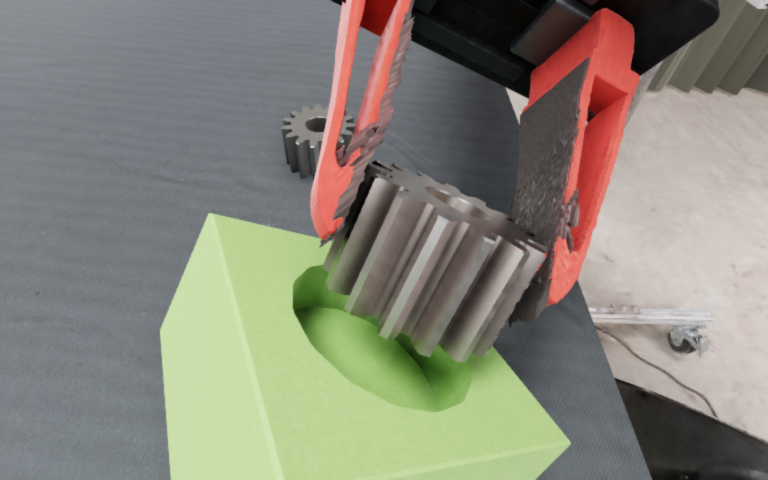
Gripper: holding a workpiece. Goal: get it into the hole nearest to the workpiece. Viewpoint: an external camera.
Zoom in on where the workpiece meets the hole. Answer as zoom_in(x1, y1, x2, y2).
zoom_in(270, 120, 630, 480)
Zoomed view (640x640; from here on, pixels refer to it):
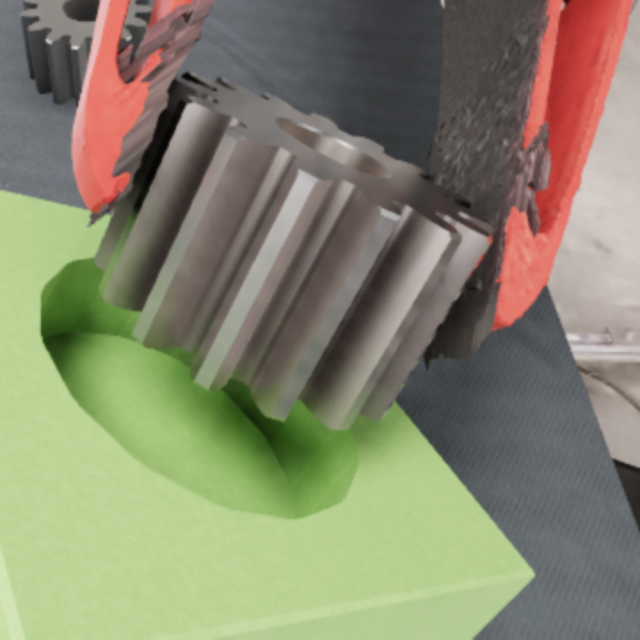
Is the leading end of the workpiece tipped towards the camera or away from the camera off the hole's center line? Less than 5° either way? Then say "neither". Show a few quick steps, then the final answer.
Leading end at [244, 320]
20 mm back along its center line: [312, 187]
If it were straight, that would be at [326, 197]
The difference has a component of 1.2 px away from the camera
At about 2.05 px/mm, that's 1.2 / 2.05 = 0.6 mm
Its tail end leans asin(0.6 / 20) = 2° that way, so its leading end points towards the camera
Answer: neither
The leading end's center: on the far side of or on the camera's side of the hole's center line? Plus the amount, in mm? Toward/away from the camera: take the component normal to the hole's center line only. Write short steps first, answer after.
Leading end at [244, 320], hole at [205, 366]
Gap along the axis ≈ 7.7 mm
Pushed straight in, it lands at [215, 363]
Its miss has a component of 8.5 px away from the camera
Scale that way ≈ 3.75 px/mm
Offset = 8.5 / 3.75 = 2.3 mm
Answer: Far side, 2.3 mm
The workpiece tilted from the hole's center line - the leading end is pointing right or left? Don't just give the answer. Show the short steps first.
Leading end at [244, 320]
20 mm back along its center line: [312, 187]
If it were straight, that would be at [326, 197]
The difference has a component of 17.2 px left
At about 8.2 px/mm, that's 17.2 / 8.2 = 2.1 mm
Its tail end leans asin(2.1 / 20) = 6° that way, so its leading end points right
Answer: Right
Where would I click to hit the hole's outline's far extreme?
[247, 305]
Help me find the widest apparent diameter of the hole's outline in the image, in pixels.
368 px
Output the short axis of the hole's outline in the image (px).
189 px
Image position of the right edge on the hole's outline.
[357, 472]
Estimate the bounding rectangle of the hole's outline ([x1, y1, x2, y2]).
[40, 255, 355, 518]
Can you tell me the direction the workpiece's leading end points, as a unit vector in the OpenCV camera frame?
[-0.40, 0.86, 0.31]
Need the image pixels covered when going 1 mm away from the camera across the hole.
3.8
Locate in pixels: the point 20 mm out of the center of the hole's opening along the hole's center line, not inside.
[284, 248]
